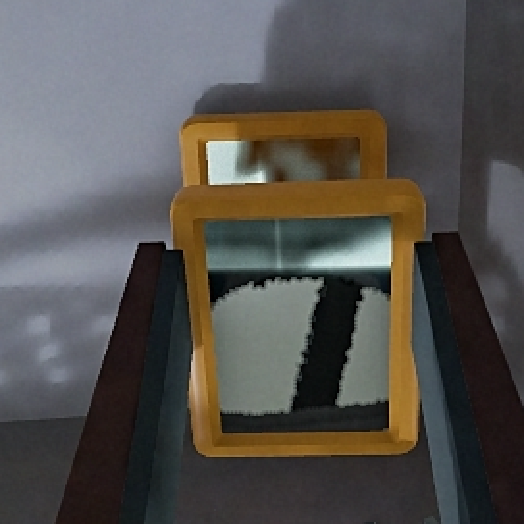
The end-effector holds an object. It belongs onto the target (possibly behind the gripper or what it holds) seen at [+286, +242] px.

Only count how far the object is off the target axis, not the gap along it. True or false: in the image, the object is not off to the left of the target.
True

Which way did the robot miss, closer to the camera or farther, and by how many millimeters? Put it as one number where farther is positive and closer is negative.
+5.1 mm

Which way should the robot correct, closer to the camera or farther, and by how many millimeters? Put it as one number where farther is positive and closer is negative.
-5.1 mm

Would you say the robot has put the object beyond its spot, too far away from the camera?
Yes

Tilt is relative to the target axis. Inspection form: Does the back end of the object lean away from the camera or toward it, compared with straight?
The back end leans 3.6° away from the camera.
